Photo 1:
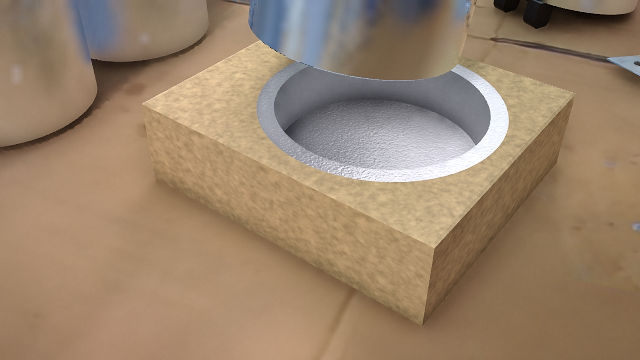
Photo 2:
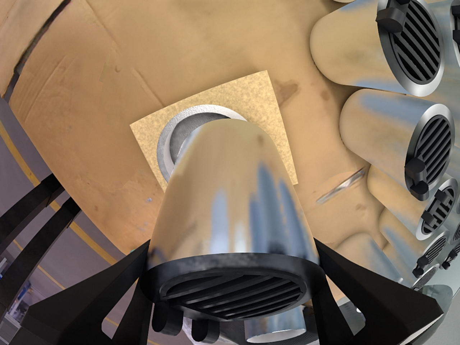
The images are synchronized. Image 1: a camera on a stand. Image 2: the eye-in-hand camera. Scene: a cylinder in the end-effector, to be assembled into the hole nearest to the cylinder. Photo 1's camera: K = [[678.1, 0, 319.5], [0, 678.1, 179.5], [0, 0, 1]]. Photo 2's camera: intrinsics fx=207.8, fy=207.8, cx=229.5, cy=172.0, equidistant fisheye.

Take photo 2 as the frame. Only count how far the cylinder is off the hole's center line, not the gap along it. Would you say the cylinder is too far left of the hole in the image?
No

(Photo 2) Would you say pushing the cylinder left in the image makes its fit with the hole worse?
No

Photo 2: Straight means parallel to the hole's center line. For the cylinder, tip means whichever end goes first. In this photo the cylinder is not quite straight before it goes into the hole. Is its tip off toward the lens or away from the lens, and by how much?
Toward the lens, 10°

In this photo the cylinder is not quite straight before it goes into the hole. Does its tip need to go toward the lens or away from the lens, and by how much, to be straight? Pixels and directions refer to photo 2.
Away from the lens, 10°

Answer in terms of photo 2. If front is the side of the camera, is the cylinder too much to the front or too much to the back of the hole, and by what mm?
Too much to the front, 3 mm.

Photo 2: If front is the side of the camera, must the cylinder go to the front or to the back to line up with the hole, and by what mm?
To the back, 3 mm.
